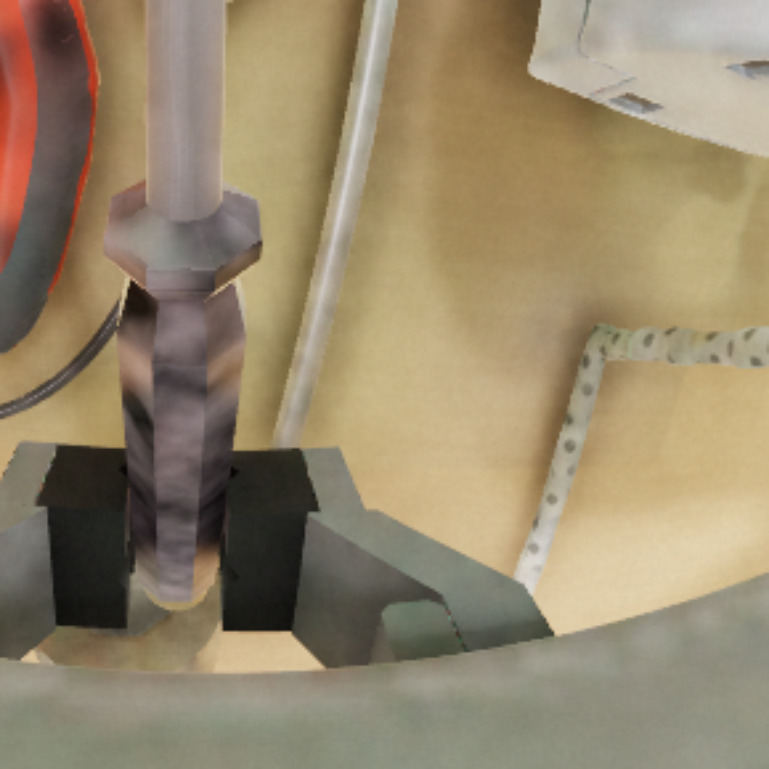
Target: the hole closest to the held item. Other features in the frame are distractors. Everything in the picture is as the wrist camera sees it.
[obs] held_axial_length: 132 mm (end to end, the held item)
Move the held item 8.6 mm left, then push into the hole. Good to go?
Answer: No. Swing the held item's tail end 4 deg to the far side, pivoting on its leading end. Then make that move, and guide it straight in.

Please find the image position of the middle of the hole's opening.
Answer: [121, 591]

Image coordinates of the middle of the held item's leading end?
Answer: [176, 583]

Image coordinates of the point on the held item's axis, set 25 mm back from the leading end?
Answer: [178, 512]

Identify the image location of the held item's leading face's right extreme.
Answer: [208, 581]

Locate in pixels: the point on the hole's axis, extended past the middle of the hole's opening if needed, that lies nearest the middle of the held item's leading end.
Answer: [119, 579]

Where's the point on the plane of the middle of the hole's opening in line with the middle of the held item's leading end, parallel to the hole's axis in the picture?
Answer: [176, 595]
